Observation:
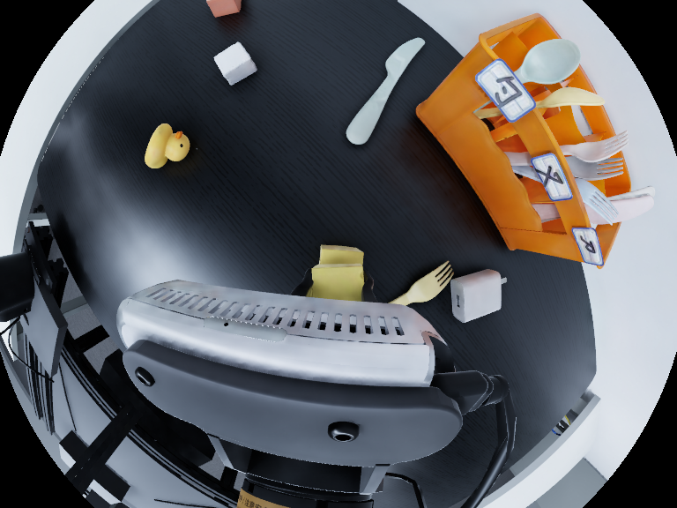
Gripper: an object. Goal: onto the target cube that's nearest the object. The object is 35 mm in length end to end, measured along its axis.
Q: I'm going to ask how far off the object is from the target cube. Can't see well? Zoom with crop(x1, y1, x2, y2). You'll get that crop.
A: crop(290, 230, 390, 330)
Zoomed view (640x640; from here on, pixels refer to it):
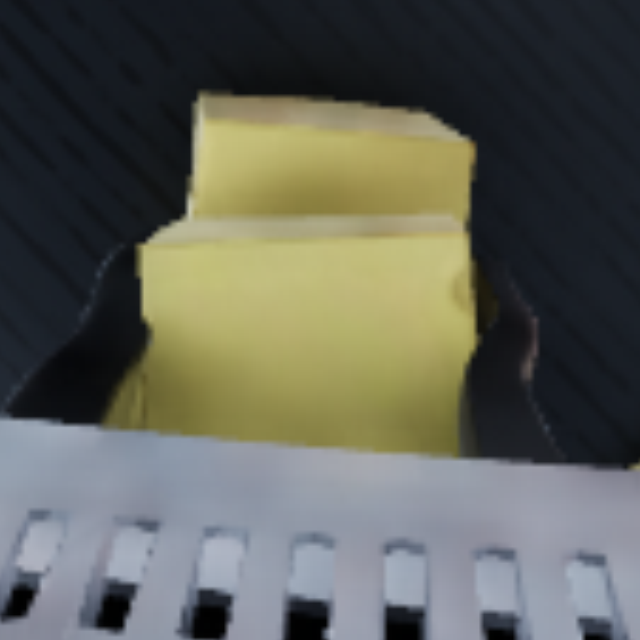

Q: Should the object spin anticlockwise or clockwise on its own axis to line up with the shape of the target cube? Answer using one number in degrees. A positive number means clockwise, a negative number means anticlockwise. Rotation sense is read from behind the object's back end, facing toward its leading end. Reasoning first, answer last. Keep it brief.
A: Across its leading end, its midline runs from (183, 352) to (461, 347)
Matched to the target cube, that would run from (183, 334) to (460, 365)
So it's rolled about 7° anticlockwise
Answer: 7

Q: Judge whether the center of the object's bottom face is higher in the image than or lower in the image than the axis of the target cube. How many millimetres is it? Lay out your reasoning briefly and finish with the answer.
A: Leading end at (322, 350), target cube at (326, 265)
Gap along the axis ≈ 4.7 mm
Pushed straight on, it lands at (319, 340)
Its miss has a component of 75.4 px toward the bottom of the picture
Scale that way ≈ 7.79 px/mm
Offset = 75.4 / 7.79 = 9.7 mm
Answer: Lower, 9.7 mm

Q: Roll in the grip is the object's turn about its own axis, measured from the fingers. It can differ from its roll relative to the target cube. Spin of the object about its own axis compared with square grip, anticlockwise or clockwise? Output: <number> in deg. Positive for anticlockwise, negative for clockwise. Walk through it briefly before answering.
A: Across its leading end, its midline runs from (183, 352) to (461, 347)
Square in the fingers, that would run from (183, 336) to (460, 363)
So it's rolled about 7° anticlockwise
Answer: 7

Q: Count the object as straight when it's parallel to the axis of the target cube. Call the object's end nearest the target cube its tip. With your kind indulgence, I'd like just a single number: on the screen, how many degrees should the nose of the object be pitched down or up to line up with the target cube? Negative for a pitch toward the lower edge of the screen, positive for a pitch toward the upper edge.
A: +6°

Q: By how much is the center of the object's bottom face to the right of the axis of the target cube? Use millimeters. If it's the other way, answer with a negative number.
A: -0.8
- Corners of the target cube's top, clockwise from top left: (201, 115), (478, 143), (444, 407), (176, 384)
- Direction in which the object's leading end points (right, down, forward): [0.03, -0.03, 1.00]
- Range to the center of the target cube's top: 19.4 cm
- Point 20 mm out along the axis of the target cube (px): (338, 302)
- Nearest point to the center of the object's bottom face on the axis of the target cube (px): (328, 273)
